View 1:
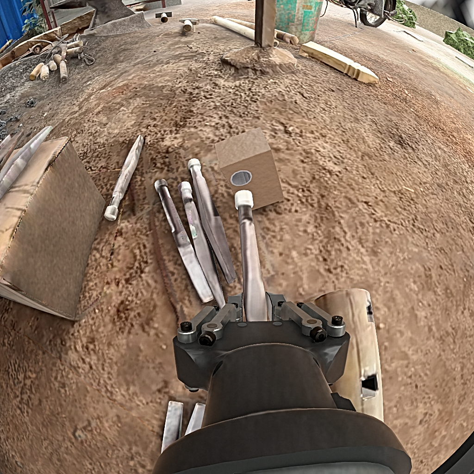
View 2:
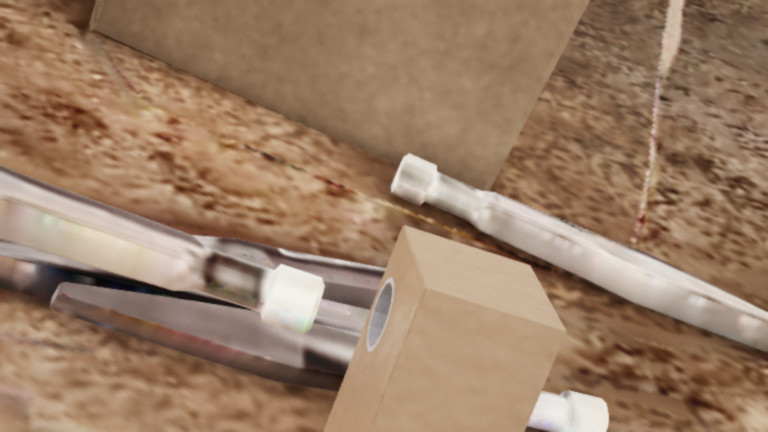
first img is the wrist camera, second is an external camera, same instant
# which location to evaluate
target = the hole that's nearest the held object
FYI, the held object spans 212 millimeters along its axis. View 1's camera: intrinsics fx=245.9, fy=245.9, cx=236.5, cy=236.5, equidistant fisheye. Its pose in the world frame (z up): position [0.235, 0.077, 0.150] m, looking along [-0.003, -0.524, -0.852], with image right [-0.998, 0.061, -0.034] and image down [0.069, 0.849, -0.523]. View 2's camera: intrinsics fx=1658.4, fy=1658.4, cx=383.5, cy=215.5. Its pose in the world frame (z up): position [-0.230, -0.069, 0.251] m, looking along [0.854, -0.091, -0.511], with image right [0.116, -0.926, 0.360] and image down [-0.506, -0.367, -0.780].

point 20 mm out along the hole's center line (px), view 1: (244, 190)
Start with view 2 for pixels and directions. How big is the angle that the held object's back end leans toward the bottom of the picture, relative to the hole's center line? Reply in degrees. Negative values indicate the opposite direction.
-1
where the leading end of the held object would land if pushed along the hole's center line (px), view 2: (373, 324)
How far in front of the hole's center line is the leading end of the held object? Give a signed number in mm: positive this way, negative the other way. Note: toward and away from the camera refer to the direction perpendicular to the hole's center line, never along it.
-5.2
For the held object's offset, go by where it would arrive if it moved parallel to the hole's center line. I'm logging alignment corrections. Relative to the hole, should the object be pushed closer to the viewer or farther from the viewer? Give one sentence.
It should be pushed closer to the viewer.
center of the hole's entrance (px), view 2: (380, 314)
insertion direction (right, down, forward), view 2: [0.93, 0.30, 0.20]
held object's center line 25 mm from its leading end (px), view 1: (245, 212)
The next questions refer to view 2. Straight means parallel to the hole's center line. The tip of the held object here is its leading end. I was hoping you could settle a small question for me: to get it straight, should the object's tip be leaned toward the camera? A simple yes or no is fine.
No
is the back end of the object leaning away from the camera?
yes
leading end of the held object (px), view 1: (243, 194)
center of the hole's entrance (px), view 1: (241, 178)
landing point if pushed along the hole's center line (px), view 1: (239, 182)
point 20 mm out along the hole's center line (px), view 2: (323, 297)
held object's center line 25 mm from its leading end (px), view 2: (245, 284)
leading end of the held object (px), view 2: (317, 307)
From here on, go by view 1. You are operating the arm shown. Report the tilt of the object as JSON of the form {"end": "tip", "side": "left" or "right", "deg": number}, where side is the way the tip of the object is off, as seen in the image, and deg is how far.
{"end": "tip", "side": "right", "deg": 8}
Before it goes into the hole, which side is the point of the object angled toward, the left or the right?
It's angled toward the right.
